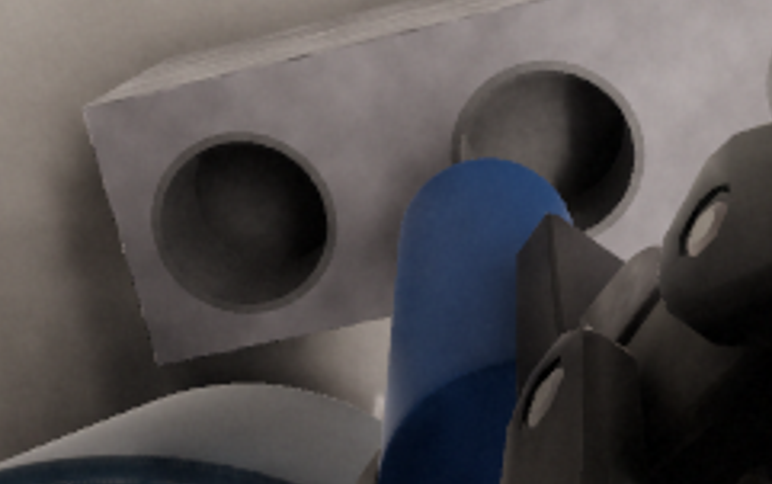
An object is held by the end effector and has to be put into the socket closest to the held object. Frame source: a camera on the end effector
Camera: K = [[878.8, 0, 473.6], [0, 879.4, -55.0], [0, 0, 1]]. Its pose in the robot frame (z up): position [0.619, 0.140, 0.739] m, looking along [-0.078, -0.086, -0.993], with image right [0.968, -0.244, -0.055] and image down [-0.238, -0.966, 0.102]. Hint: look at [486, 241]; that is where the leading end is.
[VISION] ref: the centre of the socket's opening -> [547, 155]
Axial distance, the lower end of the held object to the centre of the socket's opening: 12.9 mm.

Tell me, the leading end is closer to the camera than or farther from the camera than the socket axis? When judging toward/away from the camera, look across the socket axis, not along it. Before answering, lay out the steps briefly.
Leading end at [486, 241], socket at [547, 155]
Gap along the axis ≈ 12.9 mm
Pushed straight in, it lands at [489, 210]
Its miss has a component of 56.9 px farther from the camera
Scale that way ≈ 5.26 px/mm
Offset = 56.9 / 5.26 = 10.8 mm
Final answer: farther
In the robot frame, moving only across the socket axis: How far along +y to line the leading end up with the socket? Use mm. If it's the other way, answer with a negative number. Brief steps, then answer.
Move right ≈ 10.5 mm, along [0.97, -0.25, 0.00]
Move farther from the camera ≈ -10.8 mm, along [-0.25, -0.97, 0.00]
y: 10.5 × -0.25 + -10.8 × -0.97 = 7.9 mm
Final answer: 7.9
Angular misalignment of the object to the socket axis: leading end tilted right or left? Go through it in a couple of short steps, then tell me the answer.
Leading end at [486, 241]
30 mm back along its center line: [499, 337]
If it were straight, that would be at [477, 337]
The difference has a component of 22.3 px right
At about 7.33 px/mm, that's 22.3 / 7.33 = 3.0 mm
Its back end leans asin(3.0 / 30) = 6° that way, so its leading end points left
Final answer: left
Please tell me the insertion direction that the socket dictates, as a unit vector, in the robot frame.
[0.00, 0.00, -1.00]
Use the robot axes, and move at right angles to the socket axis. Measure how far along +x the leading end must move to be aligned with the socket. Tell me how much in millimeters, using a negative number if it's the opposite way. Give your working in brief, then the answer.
Move right ≈ 10.5 mm, along [0.97, -0.25, 0.00]
Move farther from the camera ≈ -10.8 mm, along [-0.25, -0.97, 0.00]
x: 10.5 × 0.97 + -10.8 × -0.25 = 12.9 mm
Final answer: 12.9
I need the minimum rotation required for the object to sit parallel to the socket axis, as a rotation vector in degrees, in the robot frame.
[-1, -6, 0]
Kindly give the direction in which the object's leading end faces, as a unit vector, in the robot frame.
[-0.10, 0.02, -0.99]
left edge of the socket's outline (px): [460, 153]
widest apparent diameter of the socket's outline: 174 px
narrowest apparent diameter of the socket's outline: 167 px
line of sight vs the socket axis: 19°
